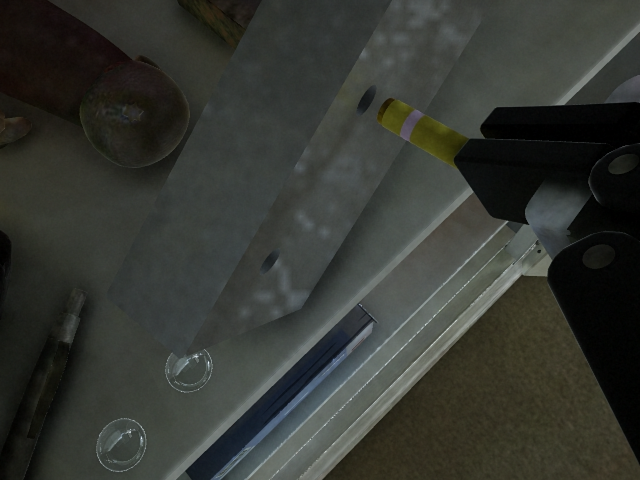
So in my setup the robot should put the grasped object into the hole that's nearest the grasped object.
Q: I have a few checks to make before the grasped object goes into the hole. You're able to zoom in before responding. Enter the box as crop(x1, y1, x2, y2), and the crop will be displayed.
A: crop(300, 30, 480, 210)
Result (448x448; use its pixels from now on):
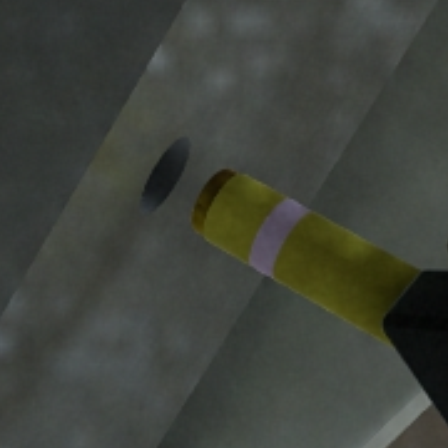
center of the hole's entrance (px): (165, 176)
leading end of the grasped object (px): (209, 198)
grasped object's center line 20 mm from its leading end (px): (365, 285)
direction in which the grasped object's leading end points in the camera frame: [-0.76, -0.54, 0.36]
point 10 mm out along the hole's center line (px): (240, 221)
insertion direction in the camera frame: [-0.79, -0.55, 0.26]
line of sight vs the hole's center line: 71 deg
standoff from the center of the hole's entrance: 5.7 mm
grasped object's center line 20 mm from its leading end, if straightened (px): (365, 292)
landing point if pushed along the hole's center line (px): (167, 173)

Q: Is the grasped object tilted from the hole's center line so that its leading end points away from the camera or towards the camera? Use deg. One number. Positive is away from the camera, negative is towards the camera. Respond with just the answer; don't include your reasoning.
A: 6
